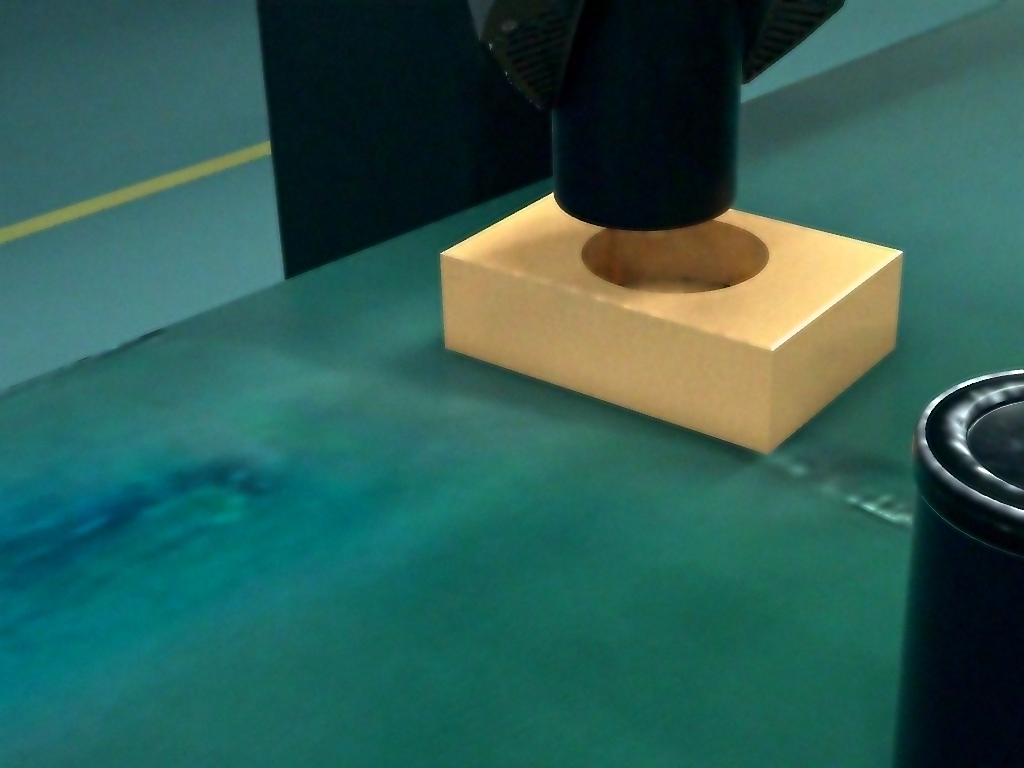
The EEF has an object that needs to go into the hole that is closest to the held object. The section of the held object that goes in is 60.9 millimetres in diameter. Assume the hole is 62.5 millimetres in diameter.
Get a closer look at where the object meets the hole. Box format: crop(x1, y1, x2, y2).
crop(460, 0, 910, 450)
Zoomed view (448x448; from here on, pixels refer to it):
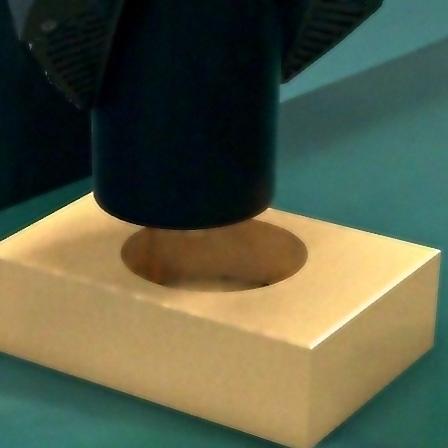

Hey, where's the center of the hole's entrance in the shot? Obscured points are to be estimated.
[213, 252]

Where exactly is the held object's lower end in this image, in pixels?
[184, 193]

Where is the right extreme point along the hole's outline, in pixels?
[307, 252]

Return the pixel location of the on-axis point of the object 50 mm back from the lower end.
[185, 48]

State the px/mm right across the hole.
3.0

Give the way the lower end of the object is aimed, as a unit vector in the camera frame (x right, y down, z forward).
[0.03, 0.87, 0.48]

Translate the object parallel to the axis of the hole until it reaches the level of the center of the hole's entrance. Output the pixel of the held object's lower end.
[184, 246]

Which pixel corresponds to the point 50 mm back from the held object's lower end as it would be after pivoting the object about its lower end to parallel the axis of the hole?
[185, 47]

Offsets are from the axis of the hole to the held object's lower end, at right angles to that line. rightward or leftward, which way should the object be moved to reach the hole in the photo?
rightward

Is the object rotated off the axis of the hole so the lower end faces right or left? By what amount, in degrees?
0 degrees

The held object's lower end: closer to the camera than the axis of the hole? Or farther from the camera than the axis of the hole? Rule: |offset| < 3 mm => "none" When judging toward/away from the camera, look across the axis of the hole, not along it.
farther

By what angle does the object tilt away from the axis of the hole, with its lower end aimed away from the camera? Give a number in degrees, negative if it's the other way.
1

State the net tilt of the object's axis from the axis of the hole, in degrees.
1 degree
